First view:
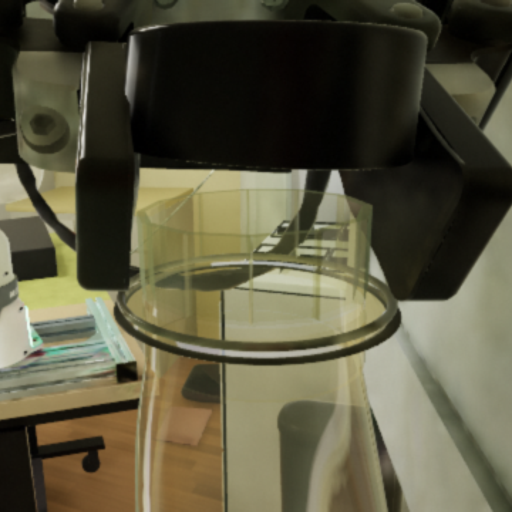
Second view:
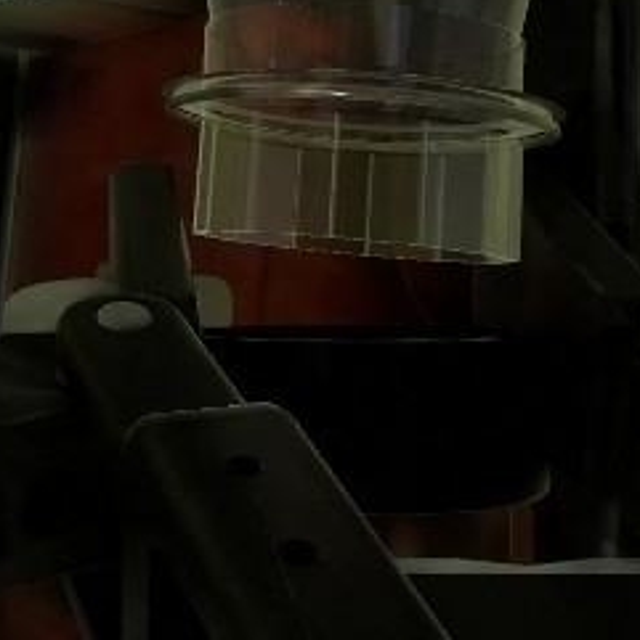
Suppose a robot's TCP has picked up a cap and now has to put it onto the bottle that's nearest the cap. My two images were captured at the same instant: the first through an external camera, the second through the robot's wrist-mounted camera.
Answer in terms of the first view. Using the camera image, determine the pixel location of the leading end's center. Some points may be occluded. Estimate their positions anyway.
(256, 150)
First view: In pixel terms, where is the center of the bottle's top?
(248, 208)
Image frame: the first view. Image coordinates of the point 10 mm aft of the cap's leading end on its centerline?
(263, 79)
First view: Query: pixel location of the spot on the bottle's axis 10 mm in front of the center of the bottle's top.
(247, 142)
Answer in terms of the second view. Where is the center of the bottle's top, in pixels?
(349, 247)
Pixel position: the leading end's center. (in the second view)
(349, 330)
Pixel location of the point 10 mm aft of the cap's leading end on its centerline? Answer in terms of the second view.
(353, 425)
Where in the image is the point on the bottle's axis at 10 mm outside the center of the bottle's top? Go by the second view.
(343, 340)
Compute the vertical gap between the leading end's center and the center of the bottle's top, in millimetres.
8.9
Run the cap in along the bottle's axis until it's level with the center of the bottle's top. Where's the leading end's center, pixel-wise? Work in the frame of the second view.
(353, 248)
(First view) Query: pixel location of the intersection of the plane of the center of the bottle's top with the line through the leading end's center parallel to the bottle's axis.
(256, 210)
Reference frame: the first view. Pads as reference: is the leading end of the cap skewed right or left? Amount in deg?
0 degrees
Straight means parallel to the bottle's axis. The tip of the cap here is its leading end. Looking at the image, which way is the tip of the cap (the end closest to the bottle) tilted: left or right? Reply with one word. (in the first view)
left
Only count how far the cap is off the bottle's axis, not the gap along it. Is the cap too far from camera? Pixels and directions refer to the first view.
No
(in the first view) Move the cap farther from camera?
Yes
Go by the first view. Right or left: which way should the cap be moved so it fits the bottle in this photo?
left
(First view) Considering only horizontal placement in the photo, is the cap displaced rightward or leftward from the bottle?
It's displaced rightward.
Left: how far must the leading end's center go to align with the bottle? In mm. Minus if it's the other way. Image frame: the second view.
0.5
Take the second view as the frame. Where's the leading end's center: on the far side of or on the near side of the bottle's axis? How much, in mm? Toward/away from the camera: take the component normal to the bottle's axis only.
1.9 mm to the far side
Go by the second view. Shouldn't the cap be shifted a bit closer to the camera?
Yes
